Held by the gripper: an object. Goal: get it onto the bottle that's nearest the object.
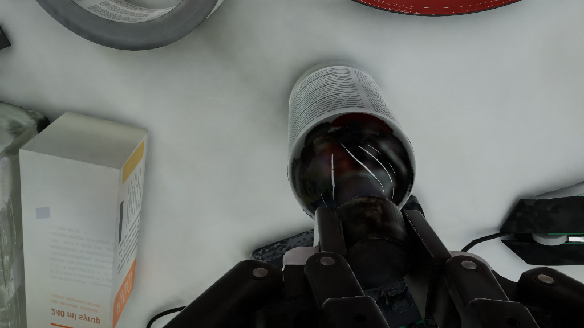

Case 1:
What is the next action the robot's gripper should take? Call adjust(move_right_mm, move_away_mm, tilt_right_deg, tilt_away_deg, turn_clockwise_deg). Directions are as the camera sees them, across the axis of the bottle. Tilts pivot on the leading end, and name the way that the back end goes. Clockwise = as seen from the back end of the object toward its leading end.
adjust(-0.2, 2.6, 2, -9, 0)
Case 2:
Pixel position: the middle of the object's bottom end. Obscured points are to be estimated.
(366, 222)
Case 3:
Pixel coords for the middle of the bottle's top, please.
(364, 219)
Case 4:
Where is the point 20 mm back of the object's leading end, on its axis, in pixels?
(374, 264)
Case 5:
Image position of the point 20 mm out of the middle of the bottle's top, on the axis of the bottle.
(373, 253)
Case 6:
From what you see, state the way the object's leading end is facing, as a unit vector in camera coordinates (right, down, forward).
[-0.01, -0.59, 0.80]
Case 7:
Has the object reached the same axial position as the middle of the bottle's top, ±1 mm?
no
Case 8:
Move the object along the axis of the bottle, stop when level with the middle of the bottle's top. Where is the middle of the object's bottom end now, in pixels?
(363, 214)
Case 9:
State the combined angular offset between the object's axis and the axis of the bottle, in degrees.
9°
